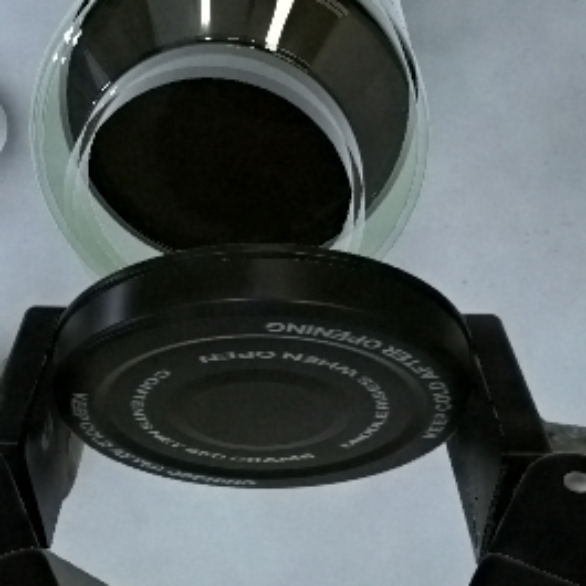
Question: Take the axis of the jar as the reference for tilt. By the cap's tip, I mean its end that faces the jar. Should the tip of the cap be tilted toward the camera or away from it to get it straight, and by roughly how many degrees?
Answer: Away from the camera, 26°
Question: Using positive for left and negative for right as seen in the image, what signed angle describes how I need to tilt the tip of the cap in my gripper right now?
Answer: -6°
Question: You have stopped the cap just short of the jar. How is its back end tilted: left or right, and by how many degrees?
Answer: Right, 6°
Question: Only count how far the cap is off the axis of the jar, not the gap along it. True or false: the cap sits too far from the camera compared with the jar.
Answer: True
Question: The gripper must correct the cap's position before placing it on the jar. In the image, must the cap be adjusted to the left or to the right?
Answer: To the left
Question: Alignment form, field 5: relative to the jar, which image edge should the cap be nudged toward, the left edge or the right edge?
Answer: Left edge
